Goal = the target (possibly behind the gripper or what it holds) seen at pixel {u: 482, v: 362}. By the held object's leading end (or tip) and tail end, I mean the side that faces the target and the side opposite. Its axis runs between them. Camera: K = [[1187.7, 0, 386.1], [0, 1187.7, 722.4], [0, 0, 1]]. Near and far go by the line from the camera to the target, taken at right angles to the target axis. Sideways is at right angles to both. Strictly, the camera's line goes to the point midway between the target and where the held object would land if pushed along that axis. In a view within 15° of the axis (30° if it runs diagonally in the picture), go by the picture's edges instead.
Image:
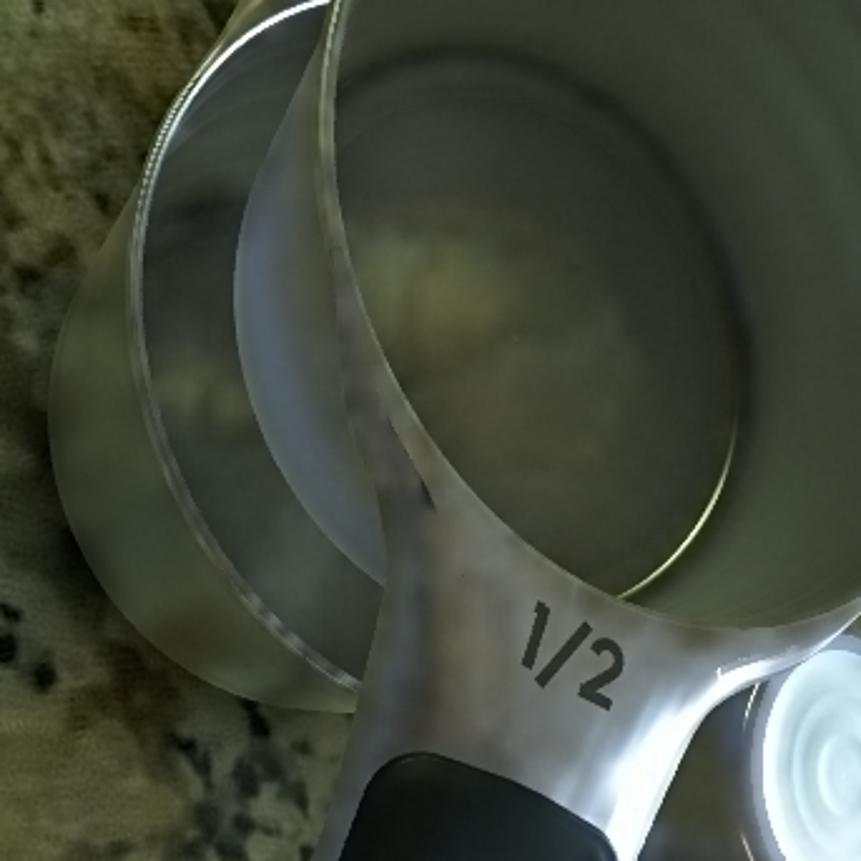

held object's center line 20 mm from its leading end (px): (617, 279)
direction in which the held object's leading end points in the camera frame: [-0.40, 0.03, 0.91]
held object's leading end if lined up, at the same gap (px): (522, 342)
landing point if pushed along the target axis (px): (474, 365)
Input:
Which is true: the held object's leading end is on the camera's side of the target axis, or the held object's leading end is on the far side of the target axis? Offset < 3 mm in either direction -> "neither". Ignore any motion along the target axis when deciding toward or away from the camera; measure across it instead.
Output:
neither
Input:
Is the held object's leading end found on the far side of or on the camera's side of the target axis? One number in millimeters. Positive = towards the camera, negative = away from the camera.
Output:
1.4
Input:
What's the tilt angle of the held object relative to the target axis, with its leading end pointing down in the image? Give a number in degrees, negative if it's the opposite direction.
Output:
4
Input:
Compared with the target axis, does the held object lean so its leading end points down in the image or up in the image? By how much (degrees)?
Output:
4° down
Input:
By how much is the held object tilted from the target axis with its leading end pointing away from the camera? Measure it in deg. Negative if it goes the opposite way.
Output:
8
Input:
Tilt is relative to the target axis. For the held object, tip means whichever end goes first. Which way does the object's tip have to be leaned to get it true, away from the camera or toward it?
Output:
Toward
